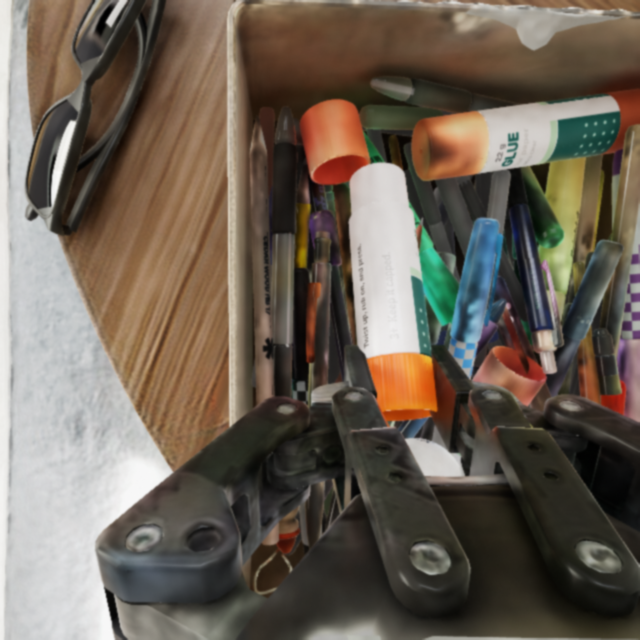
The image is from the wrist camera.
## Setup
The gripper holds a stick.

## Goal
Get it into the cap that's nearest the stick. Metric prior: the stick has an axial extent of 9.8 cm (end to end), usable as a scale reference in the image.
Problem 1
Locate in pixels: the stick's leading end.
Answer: [377, 181]
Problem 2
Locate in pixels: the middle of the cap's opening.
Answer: [340, 170]
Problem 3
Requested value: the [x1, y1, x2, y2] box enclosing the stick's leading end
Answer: [349, 162, 405, 198]
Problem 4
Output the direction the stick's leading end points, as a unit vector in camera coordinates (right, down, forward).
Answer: [-0.04, -0.93, 0.36]
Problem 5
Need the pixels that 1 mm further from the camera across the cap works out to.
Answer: 1.1
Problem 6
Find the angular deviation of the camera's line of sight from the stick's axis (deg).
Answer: 53
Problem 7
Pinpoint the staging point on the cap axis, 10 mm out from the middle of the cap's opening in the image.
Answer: [345, 192]
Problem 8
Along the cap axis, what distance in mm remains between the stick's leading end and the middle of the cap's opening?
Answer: 9 mm
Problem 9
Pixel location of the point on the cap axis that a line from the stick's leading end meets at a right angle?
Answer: [344, 189]
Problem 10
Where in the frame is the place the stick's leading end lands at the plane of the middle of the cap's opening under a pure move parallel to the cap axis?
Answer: [372, 162]
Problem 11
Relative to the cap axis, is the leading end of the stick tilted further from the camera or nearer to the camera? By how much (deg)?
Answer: 14 degrees further
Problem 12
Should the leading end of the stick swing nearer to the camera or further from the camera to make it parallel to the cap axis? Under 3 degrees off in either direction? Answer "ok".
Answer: nearer
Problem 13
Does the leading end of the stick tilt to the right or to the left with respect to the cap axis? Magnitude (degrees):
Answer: 7 degrees right
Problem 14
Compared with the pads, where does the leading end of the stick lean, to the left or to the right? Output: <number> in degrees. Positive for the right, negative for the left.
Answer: -2
